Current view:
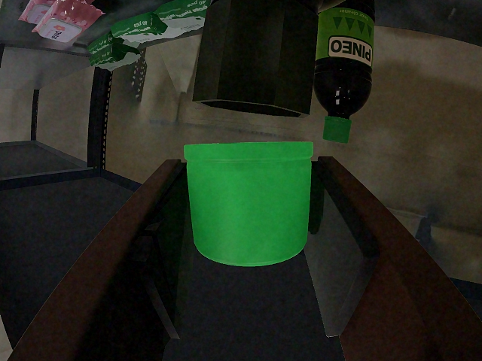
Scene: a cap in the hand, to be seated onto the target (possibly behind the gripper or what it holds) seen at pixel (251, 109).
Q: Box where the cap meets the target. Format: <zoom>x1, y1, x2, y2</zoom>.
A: <zoom>120, 10, 370, 260</zoom>
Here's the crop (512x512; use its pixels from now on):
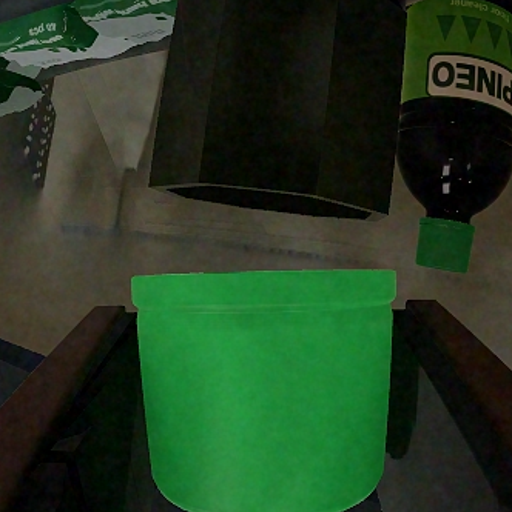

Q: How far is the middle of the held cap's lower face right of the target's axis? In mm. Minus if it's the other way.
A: 0

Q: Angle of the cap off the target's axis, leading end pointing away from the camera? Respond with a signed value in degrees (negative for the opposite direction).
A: 3

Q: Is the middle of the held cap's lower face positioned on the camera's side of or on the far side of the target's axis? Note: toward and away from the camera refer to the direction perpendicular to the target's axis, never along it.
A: Far side

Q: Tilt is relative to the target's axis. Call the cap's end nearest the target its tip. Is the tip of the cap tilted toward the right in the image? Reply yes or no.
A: no

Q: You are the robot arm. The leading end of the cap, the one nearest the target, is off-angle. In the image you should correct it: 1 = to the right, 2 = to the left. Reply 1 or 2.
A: 1

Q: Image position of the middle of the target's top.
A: (269, 203)

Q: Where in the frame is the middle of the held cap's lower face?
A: (263, 271)

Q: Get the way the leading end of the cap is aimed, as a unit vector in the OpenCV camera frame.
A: [-0.03, -0.99, -0.16]

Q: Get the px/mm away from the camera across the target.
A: 0.8

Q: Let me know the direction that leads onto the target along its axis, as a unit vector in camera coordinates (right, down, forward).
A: [0.12, -0.97, -0.21]

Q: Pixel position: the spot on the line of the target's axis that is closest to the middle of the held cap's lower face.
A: (261, 273)

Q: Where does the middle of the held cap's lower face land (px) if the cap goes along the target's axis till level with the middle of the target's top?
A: (271, 208)
